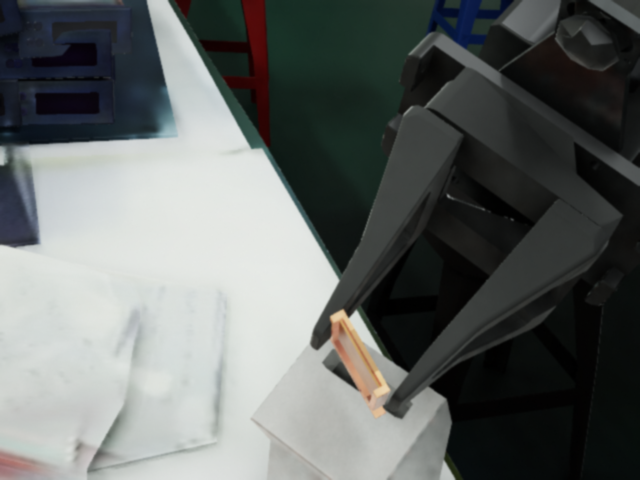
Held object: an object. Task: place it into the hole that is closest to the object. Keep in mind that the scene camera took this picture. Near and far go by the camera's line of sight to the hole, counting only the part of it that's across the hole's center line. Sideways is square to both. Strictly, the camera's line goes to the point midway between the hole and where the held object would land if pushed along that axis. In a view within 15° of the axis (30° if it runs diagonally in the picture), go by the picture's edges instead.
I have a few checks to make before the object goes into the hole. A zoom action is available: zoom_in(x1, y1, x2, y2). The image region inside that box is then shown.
zoom_in(270, 290, 450, 470)
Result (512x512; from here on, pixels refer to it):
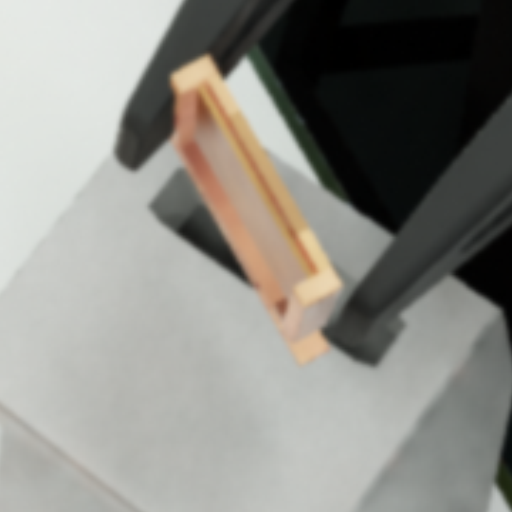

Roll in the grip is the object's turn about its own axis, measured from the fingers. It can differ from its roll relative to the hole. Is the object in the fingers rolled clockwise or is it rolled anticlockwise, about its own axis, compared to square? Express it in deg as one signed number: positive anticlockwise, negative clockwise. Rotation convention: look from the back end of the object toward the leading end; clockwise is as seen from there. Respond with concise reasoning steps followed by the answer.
Across its leading end, its midline runs from (230, 246) to (260, 230)
Square in the fingers, that would run from (234, 251) to (256, 225)
So it's rolled about 22° clockwise
So: -22

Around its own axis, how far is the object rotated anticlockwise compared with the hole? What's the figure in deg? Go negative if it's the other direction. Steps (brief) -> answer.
Across its leading end, its midline runs from (230, 246) to (260, 230)
Matched to the hole, that would run from (235, 251) to (255, 224)
So it's rolled about 23° clockwise
So: -23

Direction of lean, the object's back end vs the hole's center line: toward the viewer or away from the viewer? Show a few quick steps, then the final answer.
Leading end at (245, 238)
30 mm back along its center line: (254, 189)
If it were straight, that would be at (204, 154)
The difference has a component of 50.7 px toward the viewer
At about 8.66 px/mm, that's 50.7 / 8.66 = 5.9 mm
Its back end leans asin(5.9 / 30) = 11° that way, so its leading end points away from the viewer
So: Toward

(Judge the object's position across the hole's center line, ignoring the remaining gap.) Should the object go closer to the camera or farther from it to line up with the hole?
Farther

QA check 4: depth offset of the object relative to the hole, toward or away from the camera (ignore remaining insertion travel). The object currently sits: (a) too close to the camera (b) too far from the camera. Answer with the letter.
a

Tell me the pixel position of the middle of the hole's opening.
(275, 263)

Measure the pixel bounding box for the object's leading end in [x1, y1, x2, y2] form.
[163, 113, 329, 367]

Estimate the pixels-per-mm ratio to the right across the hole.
8.0

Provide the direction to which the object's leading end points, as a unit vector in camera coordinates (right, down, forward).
[0.00, 0.31, 0.95]

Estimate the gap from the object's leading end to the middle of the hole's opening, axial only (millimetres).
16.4 mm

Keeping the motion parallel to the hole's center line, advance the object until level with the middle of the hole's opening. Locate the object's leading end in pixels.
(264, 278)
